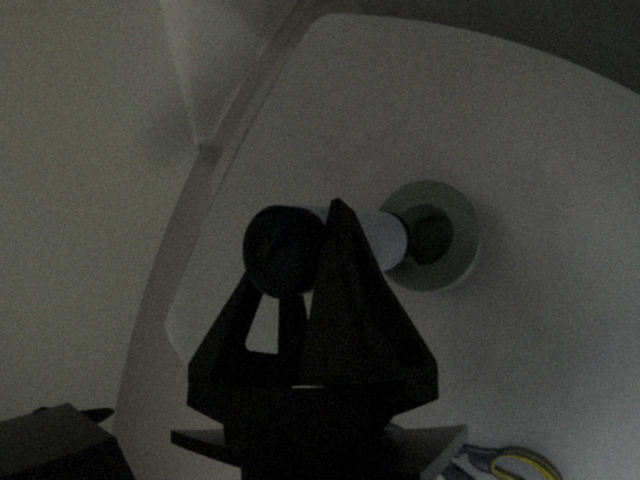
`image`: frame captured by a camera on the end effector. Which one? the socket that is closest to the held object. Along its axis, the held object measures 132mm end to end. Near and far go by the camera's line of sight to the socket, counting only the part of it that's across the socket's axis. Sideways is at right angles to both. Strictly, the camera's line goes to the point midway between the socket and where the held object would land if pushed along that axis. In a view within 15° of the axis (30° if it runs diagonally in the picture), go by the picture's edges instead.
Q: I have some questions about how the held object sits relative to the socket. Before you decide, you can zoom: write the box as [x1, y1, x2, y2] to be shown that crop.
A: [150, 50, 490, 390]
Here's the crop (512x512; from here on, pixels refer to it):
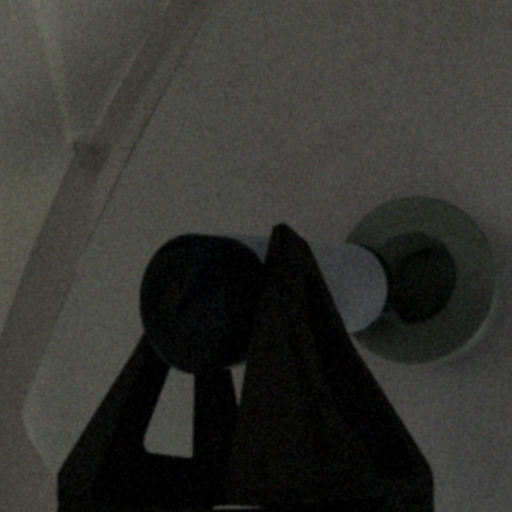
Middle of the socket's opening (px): (411, 277)
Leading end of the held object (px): (352, 287)
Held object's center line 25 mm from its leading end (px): (333, 290)
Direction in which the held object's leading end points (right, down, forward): [0.53, -0.04, 0.85]
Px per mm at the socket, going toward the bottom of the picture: 2.1
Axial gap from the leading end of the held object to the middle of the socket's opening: 4.5 mm
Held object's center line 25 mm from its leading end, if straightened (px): (332, 279)
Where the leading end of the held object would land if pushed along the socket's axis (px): (355, 288)
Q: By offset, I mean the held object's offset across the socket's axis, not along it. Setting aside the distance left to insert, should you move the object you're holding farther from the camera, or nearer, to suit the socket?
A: Nearer
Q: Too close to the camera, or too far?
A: Too far.
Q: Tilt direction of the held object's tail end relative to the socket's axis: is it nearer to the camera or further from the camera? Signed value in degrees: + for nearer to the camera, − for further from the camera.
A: 6
